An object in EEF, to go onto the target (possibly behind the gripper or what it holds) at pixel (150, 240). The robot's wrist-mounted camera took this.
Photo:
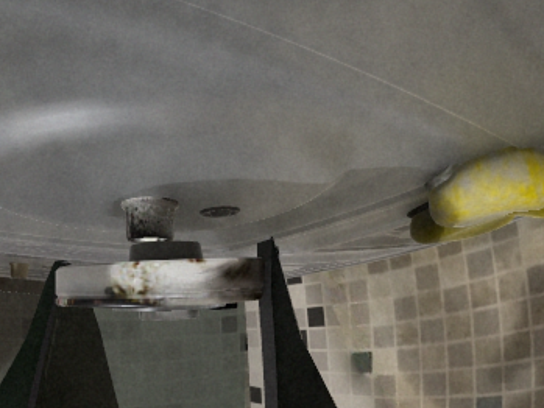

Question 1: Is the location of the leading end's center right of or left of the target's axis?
Right

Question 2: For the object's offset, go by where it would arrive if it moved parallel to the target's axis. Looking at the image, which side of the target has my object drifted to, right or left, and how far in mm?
Right, 4.6 mm

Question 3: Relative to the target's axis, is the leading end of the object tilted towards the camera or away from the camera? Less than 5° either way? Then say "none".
none

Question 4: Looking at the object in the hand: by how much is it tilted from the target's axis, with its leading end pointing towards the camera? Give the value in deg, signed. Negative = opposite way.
1

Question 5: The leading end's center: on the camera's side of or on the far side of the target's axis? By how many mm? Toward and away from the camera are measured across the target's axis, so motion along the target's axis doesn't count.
Unclear from this view: somewhere between 13.0 mm to the camera's side and 1.0 mm to the far side. A closer look or another angle would help.
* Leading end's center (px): [165, 245]
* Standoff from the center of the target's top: 2.3 mm
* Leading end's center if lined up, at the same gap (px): [150, 247]
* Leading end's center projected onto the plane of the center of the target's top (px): [165, 238]
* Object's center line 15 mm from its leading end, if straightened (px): [166, 293]
